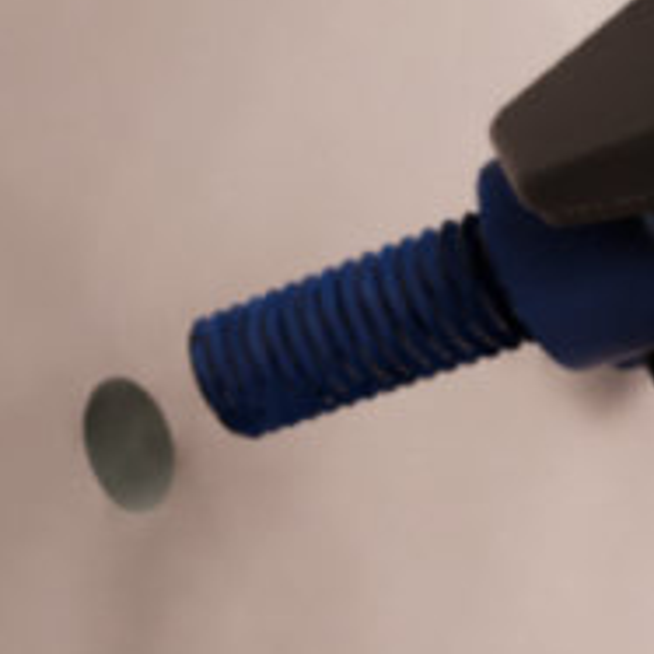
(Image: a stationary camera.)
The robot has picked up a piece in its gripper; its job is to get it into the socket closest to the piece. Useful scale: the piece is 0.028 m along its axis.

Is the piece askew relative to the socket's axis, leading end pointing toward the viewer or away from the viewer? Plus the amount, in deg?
toward, 9°

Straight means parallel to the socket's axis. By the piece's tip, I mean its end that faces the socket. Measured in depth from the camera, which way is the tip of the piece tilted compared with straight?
Toward the camera

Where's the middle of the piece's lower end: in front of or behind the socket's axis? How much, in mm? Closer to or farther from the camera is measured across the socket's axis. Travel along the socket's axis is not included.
in front, 0.6 mm

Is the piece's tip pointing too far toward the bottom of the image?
Yes

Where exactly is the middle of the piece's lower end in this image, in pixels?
(223, 379)

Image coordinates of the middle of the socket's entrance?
(131, 445)

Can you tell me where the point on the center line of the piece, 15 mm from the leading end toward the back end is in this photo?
(445, 299)

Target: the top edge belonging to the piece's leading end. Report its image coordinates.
(199, 316)

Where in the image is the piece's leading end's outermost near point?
(193, 385)

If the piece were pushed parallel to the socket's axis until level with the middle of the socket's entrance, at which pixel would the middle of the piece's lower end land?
(115, 407)

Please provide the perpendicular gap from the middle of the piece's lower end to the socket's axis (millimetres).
2.7 mm
